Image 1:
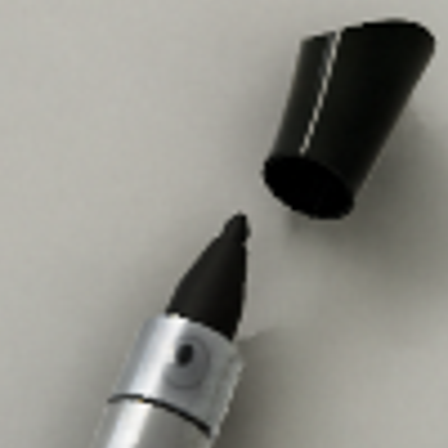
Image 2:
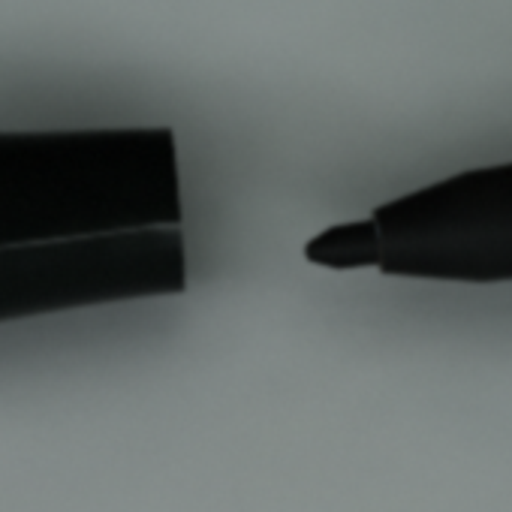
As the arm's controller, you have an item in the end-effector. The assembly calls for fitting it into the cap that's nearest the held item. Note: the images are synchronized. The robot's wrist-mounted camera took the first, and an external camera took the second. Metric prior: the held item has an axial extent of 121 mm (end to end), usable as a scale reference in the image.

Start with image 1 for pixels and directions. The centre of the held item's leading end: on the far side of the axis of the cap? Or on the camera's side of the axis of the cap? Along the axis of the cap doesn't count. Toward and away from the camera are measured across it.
Camera's side
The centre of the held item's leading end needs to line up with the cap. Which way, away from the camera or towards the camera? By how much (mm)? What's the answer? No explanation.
Away, 1.7 mm
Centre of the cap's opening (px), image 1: [308, 186]
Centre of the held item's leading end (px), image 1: [242, 213]
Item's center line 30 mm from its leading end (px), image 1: [175, 384]
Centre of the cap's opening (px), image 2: [177, 209]
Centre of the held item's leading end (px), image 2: [304, 252]
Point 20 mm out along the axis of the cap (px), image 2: [391, 193]
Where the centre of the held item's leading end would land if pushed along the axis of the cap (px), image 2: [182, 261]
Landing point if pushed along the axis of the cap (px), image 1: [270, 160]
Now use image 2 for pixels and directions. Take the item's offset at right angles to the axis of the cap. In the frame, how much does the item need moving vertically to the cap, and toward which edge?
4.8 mm, toward the top edge
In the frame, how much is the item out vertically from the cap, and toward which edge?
4.8 mm, toward the bottom edge
